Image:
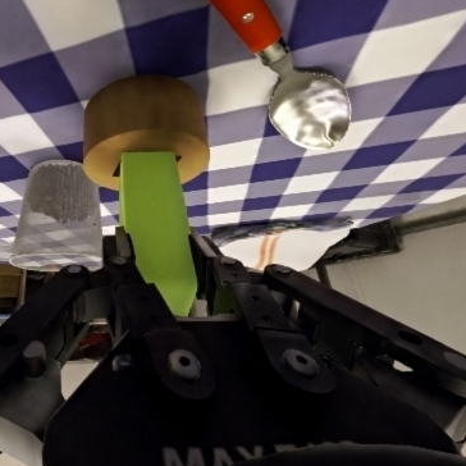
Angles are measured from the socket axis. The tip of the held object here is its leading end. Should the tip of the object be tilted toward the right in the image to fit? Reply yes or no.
yes
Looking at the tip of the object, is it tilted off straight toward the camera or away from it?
Away
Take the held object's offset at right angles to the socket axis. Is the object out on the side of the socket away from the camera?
No
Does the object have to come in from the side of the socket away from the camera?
No
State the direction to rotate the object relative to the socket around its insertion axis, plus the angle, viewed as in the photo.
clockwise, 11°
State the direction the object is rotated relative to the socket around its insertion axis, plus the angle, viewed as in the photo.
counterclockwise, 11°
